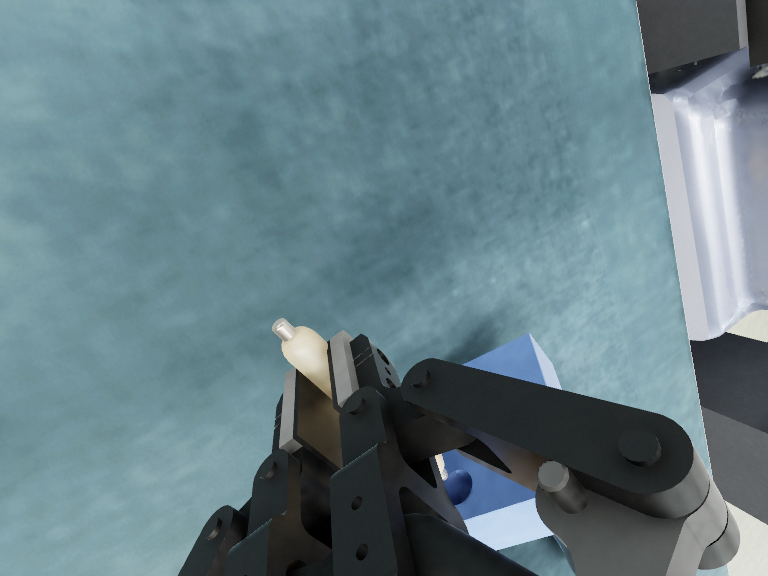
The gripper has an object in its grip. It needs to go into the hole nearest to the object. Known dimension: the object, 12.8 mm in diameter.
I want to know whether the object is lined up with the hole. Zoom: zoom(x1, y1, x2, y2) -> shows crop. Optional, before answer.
zoom(390, 440, 490, 540)
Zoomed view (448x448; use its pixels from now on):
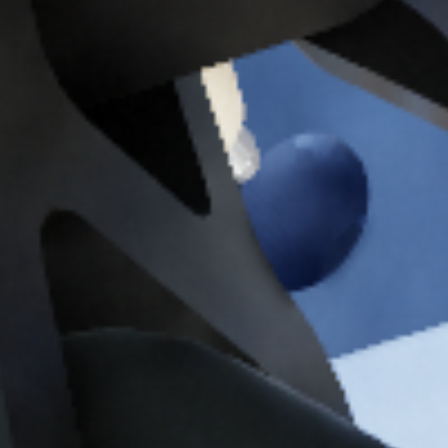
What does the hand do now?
It's lined up and straight, so guide it straight in.
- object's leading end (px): [245, 165]
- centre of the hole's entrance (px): [298, 210]
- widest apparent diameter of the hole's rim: 168 px
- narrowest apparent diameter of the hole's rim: 128 px
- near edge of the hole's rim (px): [348, 255]
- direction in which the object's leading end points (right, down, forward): [0.60, 0.68, 0.43]
